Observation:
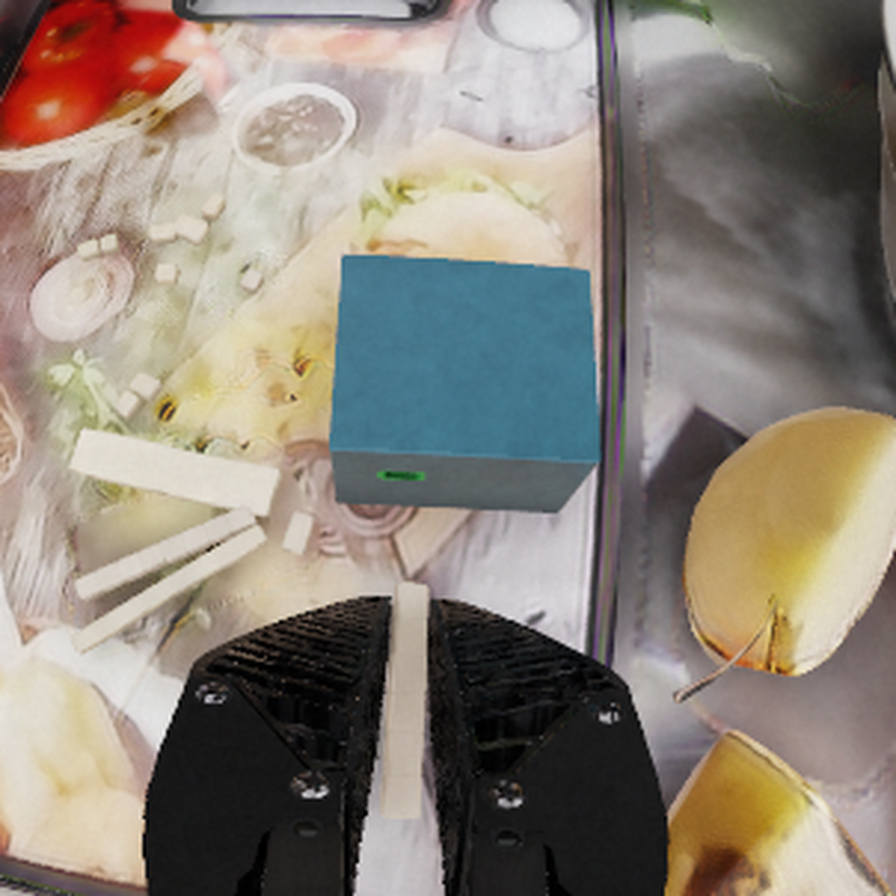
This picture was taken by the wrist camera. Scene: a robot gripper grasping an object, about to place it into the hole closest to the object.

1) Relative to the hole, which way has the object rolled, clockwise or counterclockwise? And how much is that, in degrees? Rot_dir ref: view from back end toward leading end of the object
Hard to tell from this view: probably between 32° clockwise and 6° counterclockwise. I'd look again from closer, or from another side.

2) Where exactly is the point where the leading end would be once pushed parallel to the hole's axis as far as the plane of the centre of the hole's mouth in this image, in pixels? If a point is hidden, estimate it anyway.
(415, 475)

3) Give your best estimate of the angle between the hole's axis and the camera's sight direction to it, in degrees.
72

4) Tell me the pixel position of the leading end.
(411, 584)

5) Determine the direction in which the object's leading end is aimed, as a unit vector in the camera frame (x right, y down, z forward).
[0.06, -0.97, 0.25]

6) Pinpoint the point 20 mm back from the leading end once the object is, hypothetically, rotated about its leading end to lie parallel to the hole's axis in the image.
(407, 684)

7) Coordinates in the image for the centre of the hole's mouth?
(401, 475)

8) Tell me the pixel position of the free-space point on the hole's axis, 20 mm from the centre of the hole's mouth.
(397, 571)

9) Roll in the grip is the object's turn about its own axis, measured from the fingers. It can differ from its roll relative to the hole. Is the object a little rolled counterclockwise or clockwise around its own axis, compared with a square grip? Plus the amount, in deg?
Hard to tell from this view: somewhere between 32° clockwise and 6° counterclockwise. I'd look again from closer, or from another side.

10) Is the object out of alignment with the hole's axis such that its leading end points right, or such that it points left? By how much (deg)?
0°

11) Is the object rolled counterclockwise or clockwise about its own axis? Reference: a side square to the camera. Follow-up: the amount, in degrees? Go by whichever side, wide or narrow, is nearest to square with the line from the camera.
Unclear from this view: somewhere between 31° clockwise and 7° counterclockwise. I'd look again from closer, or from another side.

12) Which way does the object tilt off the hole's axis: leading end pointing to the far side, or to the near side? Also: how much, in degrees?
1° to the far side

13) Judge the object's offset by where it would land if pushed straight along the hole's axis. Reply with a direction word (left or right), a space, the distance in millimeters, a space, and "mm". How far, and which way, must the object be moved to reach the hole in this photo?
left 2.8 mm

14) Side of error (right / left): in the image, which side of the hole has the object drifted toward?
Right

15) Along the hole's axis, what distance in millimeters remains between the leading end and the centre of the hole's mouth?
22.5 mm

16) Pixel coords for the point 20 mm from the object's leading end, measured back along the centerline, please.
(406, 684)
